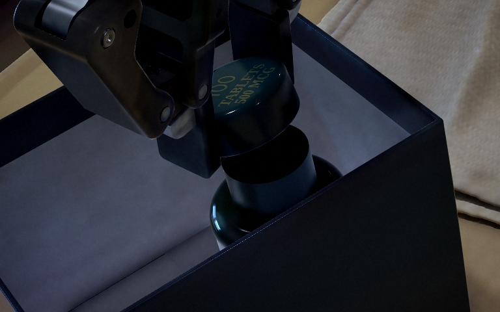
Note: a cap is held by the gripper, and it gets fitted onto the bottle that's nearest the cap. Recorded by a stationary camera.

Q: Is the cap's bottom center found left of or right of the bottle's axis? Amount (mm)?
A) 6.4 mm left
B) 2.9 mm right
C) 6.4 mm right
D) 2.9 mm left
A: D
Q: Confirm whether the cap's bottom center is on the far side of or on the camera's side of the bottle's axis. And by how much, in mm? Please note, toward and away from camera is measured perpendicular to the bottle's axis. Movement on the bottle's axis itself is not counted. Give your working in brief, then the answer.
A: Bottom at [247, 123], bottle at [264, 152]
Gap along the axis ≈ 7.5 mm
Pushed straight on, it lands at [252, 139]
Its miss has a component of 16.1 px away from the camera
Scale that way ≈ 1.89 px/mm
Offset = 16.1 / 1.89 = 8.5 mm
Answer: far side, 8.5 mm
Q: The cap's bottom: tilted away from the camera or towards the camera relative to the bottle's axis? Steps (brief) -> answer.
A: If it were straight, the cap would be seen about 51° from end-on
It's seen about 63° from end-on
Its tail end leans 63 - 51 = 12° away from the camera, so its bottom points towards the camera
Answer: towards
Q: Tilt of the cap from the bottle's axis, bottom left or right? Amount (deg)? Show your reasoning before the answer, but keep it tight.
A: Bottom at [247, 123]
10 mm back along its center line: [236, 99]
If it were straight, that would be at [241, 101]
The difference has a component of 4.8 px left
At about 2.96 px/mm, that's 4.8 / 2.96 = 1.6 mm
Its tail end leans asin(1.6 / 10) = 9° that way, so its bottom points right
Answer: right, 9 deg
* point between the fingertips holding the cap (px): [229, 123]
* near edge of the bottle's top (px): [273, 181]
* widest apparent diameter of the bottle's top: 90 px
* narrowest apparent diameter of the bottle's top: 58 px
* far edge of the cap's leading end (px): [242, 97]
